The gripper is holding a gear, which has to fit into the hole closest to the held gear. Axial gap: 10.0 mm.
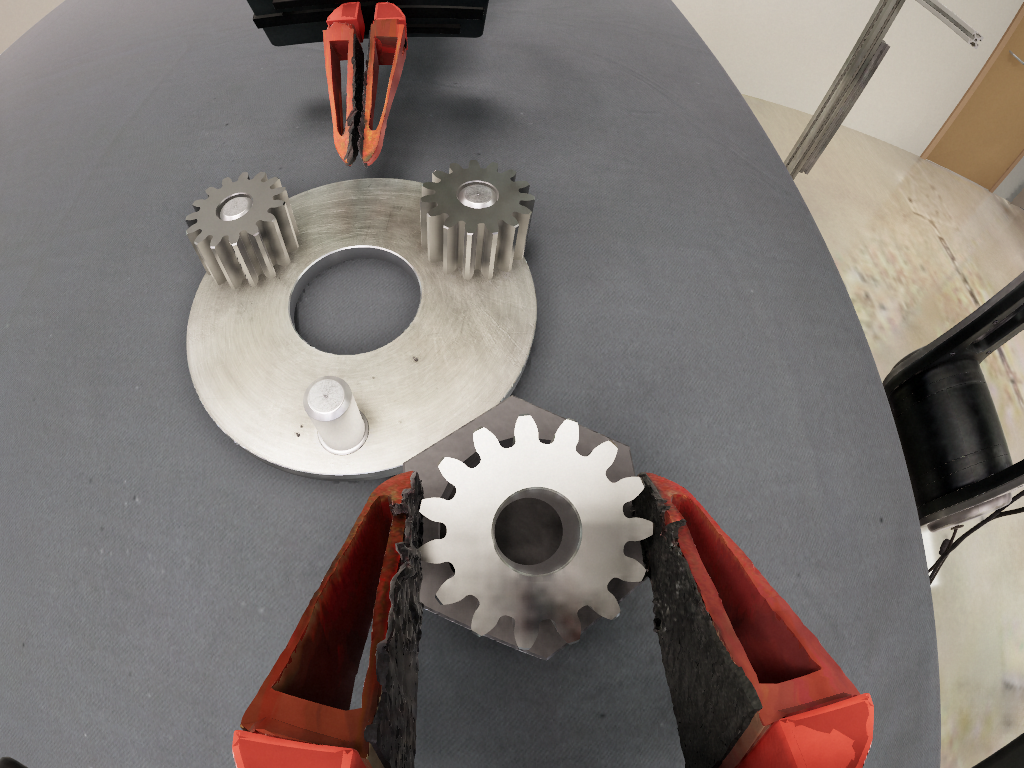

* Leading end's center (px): (528, 531)
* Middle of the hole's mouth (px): (528, 520)
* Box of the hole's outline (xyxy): [438, 436, 616, 610]
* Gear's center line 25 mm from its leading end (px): (537, 531)
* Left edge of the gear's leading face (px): (433, 528)
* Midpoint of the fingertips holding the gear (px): (531, 501)
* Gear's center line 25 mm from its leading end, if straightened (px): (548, 505)
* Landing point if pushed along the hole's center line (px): (522, 538)
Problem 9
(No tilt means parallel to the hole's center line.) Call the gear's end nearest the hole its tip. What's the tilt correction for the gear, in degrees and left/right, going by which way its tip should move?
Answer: 5° left
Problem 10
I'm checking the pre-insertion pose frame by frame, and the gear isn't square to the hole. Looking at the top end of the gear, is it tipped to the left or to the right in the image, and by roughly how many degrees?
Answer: To the left, about 5°
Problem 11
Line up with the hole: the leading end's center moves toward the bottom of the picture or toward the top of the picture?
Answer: Up
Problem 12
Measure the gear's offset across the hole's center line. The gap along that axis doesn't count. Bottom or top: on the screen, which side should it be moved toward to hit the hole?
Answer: top
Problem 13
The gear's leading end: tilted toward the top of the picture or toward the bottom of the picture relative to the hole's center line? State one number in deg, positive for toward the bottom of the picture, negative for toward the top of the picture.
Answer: -11
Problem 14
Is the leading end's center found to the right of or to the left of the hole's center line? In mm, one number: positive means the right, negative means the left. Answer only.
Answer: -1.5
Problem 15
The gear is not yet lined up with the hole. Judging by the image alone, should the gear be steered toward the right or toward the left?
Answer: Toward the right
